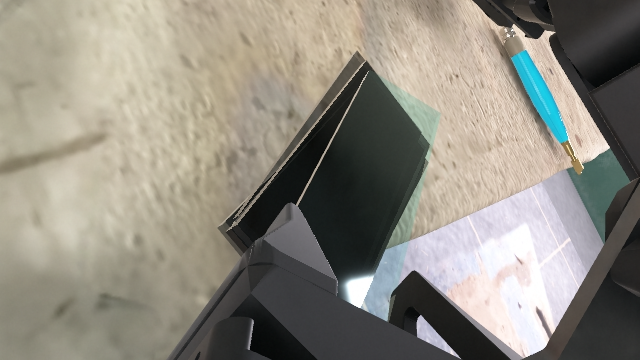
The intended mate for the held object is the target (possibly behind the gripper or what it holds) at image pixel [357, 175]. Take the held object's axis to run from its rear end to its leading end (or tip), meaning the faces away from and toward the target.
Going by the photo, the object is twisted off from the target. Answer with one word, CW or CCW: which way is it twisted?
CCW
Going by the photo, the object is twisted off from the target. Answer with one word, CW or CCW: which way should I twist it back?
CW
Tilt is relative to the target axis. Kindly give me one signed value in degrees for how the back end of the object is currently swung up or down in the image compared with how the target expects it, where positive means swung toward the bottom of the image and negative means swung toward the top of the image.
-14.3°
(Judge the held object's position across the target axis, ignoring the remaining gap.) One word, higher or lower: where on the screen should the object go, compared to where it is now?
higher
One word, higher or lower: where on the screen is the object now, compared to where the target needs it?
lower
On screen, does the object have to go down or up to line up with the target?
Up
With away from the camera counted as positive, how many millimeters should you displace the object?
6 mm
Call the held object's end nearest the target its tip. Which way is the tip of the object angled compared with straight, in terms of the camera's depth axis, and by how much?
Away from the camera, 2.5°
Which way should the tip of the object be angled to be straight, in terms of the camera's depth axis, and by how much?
Toward the camera, 2.5°
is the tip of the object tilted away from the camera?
yes
